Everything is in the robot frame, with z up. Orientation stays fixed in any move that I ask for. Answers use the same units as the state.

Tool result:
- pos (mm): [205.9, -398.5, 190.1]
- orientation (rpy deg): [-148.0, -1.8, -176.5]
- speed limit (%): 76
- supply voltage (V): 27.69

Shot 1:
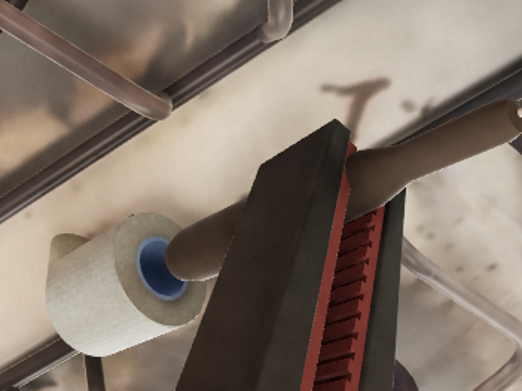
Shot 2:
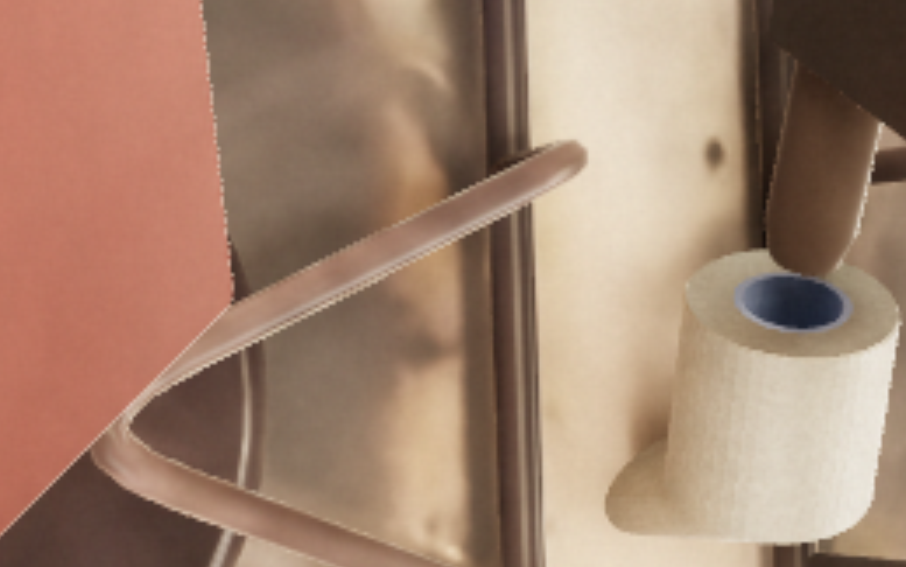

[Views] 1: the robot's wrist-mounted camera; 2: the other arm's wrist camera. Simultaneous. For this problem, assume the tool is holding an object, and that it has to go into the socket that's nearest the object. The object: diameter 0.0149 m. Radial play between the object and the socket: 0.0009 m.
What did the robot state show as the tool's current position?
[205.9, -398.5, 190.1]
